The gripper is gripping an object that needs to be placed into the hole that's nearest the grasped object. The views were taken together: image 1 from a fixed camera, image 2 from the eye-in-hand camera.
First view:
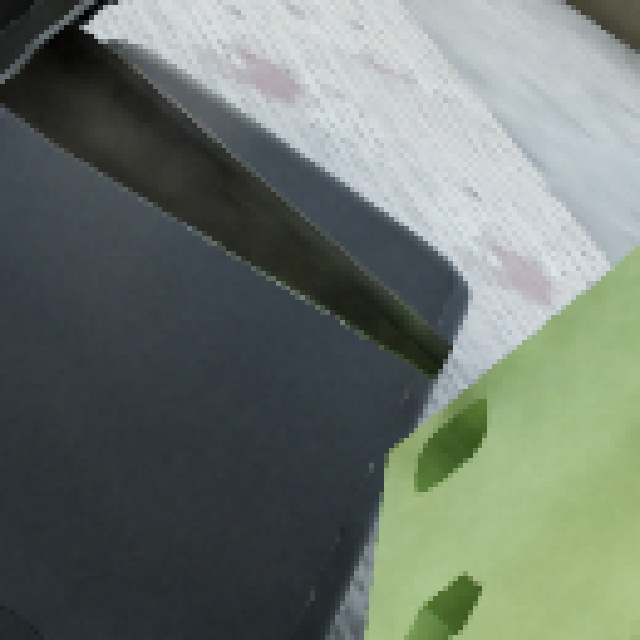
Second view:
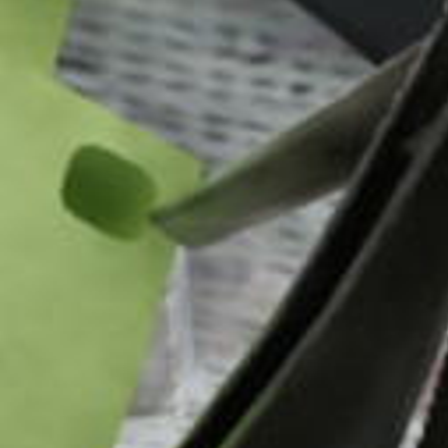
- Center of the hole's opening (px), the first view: (451, 445)
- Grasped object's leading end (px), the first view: (443, 362)
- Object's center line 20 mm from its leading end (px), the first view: (216, 195)
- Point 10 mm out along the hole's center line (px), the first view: (350, 349)
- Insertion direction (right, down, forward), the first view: [0.68, 0.64, 0.35]
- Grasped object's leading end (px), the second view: (173, 231)
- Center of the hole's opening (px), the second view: (109, 192)
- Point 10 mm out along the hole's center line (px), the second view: (172, 158)
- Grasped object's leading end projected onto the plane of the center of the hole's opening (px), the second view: (152, 242)
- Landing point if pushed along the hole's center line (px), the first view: (476, 393)

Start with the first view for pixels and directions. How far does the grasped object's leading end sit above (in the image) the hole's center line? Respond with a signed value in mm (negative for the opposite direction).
3.8

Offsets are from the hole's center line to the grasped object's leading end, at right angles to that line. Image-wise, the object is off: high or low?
High

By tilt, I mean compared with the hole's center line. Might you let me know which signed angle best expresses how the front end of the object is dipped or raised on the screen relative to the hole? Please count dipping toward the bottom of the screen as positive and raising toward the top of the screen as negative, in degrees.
-7.2°

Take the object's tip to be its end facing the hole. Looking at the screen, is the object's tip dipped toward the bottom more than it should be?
No

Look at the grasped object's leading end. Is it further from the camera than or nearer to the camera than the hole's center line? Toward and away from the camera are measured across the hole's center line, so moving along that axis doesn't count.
Further

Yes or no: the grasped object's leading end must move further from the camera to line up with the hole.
No

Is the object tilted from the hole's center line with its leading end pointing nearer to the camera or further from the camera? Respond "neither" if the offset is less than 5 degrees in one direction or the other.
Nearer

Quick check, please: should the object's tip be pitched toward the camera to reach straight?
No

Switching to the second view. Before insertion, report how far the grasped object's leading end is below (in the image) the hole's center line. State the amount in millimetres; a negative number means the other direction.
5.3

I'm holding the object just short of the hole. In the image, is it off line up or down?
down

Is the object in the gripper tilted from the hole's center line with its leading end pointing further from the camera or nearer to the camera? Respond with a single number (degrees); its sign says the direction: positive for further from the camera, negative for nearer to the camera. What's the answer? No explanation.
-13.8

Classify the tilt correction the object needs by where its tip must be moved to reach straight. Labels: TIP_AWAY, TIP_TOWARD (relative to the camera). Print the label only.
TIP_AWAY
